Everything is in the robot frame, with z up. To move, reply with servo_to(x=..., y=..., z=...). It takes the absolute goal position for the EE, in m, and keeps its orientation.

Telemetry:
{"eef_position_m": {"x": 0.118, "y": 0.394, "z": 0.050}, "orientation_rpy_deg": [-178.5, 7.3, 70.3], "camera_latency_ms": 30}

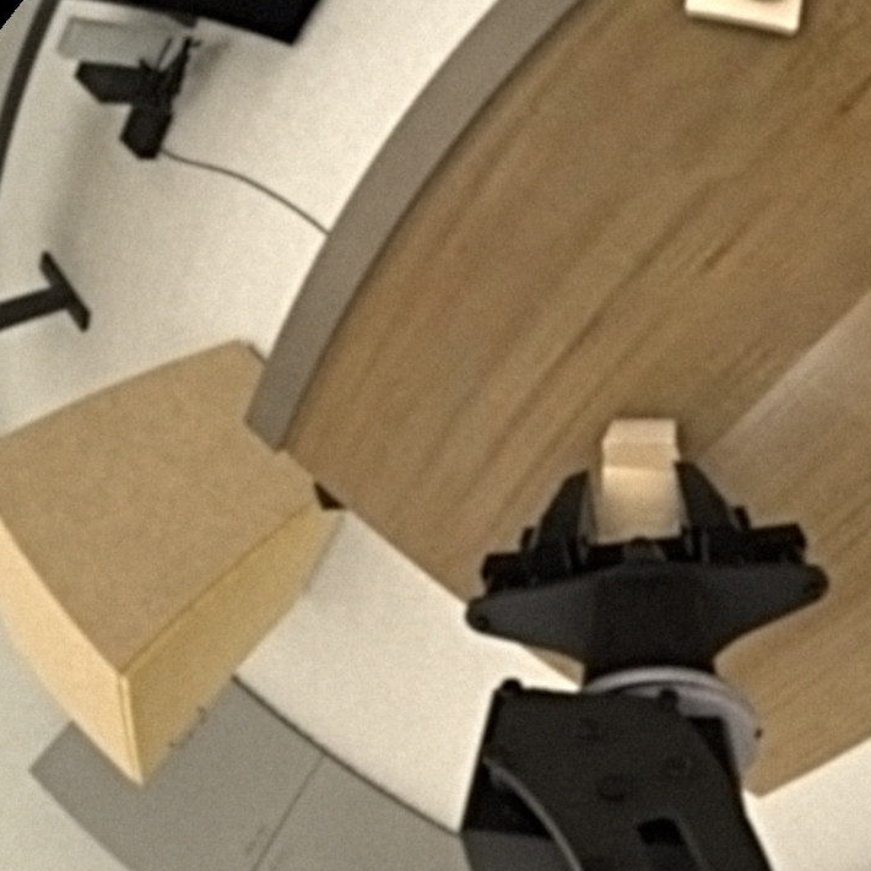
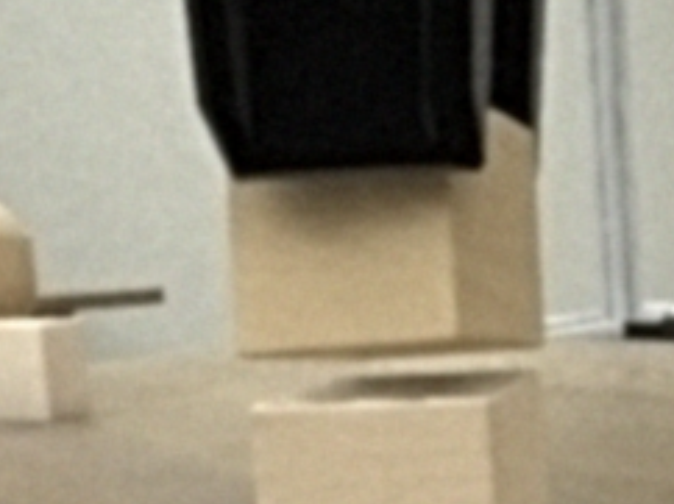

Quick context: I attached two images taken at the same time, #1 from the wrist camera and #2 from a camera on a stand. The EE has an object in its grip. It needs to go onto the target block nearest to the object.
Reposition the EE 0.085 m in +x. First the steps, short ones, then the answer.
Now at {"x": 0.118, "y": 0.394, "z": 0.050}
Move by {"x": 0.085, "y": 0.000, "z": 0.000}
x: 0.118 + 0.085 = 0.203
y: 0.394 + 0.000 = 0.394
z: 0.050 + 0.000 = 0.050
Answer: servo_to(x=0.203, y=0.394, z=0.050)
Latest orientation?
[-178.5, 7.3, 70.3]
